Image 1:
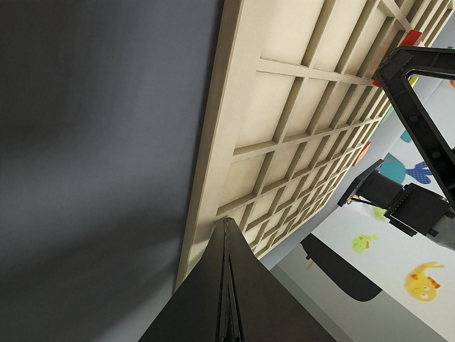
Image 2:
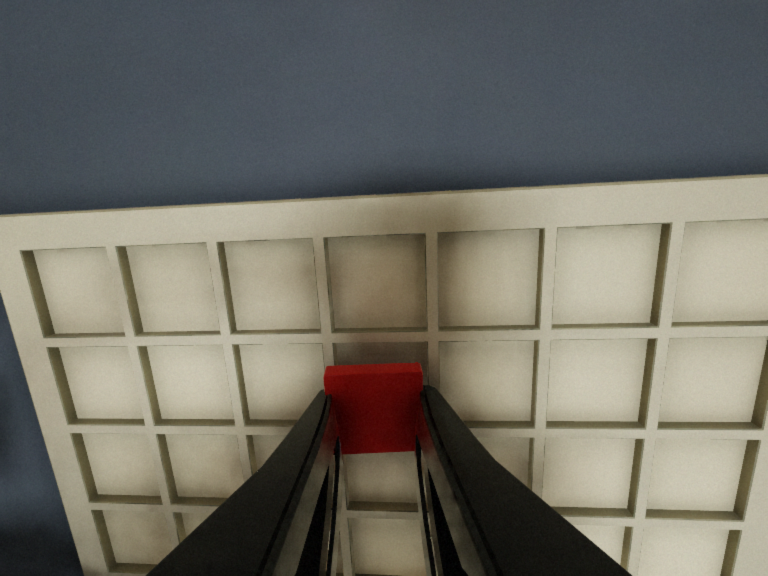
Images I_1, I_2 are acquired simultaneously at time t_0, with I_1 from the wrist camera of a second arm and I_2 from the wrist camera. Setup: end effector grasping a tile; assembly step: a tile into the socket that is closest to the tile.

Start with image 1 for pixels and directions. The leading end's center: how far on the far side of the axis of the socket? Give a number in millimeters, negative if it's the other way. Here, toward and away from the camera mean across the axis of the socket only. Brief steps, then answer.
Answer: Image 1: leading end at [391, 61], socket at [384, 54]
Image 2: leading end at [374, 403], socket at [381, 386]
Let g be the gap along the axis, d the offset away from image 1's camera, and s the offset downward in image 1
s ≈ 2.3 mm
In image 1 it looks 4.6 mm out along the axis: 0.97 g + 0.25 d = 4.6
In image 2 it looks -1.2 mm across the axis (right is positive): 0.96 d + 0.27 s = -1.2
Solving: g = 5.2 mm, d = -1.9 mm
Final answer: -1.9

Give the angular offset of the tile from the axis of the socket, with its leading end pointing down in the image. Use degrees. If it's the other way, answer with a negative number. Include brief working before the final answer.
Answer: Leading end at [391, 61]
10 mm back along its center line: [411, 68]
If it were straight, that would be at [412, 66]
The difference has a component of 2.8 px down in the image
At about 2.54 px/mm, that's 2.8 / 2.54 = 1.1 mm
Its tail end leans asin(1.1 / 10) = 6° that way, so its leading end points up in the image
Final answer: -6

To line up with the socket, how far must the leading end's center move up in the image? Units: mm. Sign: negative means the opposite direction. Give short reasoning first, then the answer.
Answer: Leading end at [391, 61], socket at [384, 54]
Gap along the axis ≈ 5.2 mm
Pushed straight in, it lands at [381, 58]
Its miss has a component of 5.5 px down in the image
Scale that way ≈ 2.34 px/mm
Offset = 5.5 / 2.34 = 2.4 mm
Final answer: 2.4

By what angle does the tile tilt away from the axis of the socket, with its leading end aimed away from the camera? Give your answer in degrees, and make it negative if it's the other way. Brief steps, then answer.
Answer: If it were straight, the tile would be seen about 77° from end-on
It's seen about 84° from end-on
Its tail end leans 84 - 77 = 7° away from the camera, so its leading end points towards the camera
Final answer: -7
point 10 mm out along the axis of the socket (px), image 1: [405, 58]
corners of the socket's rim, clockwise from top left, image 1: [396, 18], [405, 30], [376, 81], [363, 78]
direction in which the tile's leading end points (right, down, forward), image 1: [-0.70, -0.59, 0.40]
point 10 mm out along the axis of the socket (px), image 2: [378, 404]
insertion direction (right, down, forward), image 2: [0.08, -0.22, 0.97]
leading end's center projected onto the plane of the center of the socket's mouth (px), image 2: [376, 393]
